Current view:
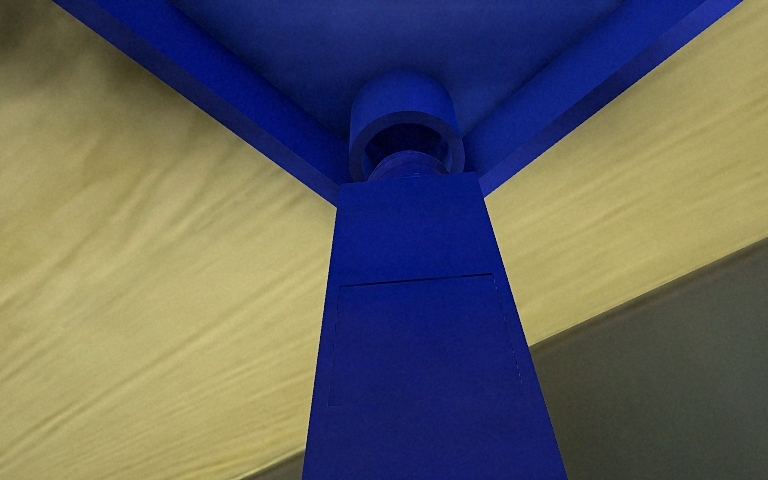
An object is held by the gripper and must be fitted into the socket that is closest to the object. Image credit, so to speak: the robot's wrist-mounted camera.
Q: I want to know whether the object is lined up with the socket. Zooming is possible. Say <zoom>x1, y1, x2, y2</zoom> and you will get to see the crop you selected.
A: <zoom>130, 0, 590, 460</zoom>
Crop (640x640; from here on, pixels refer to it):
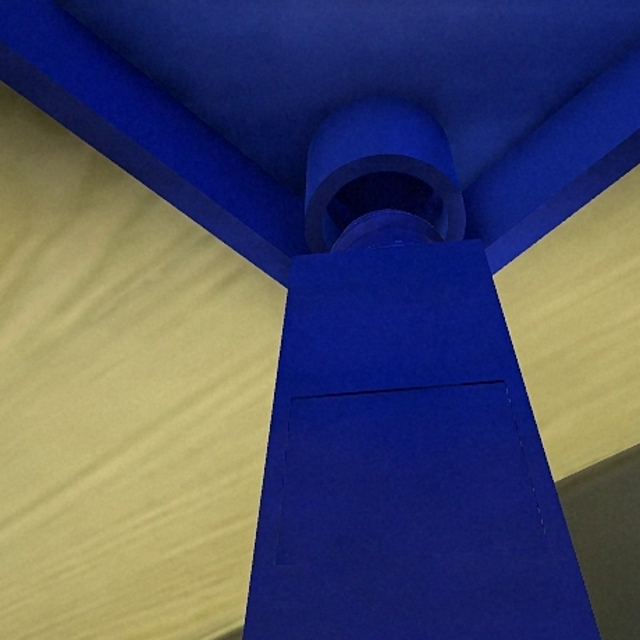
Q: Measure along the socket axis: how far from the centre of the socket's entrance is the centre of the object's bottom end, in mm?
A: 7.0 mm
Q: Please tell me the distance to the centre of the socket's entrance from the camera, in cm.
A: 16.1 cm
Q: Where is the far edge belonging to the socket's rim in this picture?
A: [389, 277]
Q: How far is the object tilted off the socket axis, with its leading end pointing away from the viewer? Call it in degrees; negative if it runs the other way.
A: 7
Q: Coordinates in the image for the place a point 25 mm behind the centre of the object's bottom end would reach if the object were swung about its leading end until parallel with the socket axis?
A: [395, 342]
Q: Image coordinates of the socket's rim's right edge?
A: [448, 220]
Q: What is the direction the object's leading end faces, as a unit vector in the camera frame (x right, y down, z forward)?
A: [0.00, -0.55, 0.84]
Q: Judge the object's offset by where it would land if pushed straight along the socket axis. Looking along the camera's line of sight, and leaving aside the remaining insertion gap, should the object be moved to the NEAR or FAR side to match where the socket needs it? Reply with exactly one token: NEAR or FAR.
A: NEAR
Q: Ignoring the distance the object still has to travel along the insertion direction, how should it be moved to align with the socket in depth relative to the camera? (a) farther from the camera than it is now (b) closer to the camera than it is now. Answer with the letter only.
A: b
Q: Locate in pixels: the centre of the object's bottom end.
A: [387, 256]
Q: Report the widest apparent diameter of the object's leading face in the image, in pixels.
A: 107
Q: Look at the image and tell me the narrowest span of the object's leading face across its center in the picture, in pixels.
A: 95
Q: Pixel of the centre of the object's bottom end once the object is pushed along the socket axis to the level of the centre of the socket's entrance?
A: [386, 236]
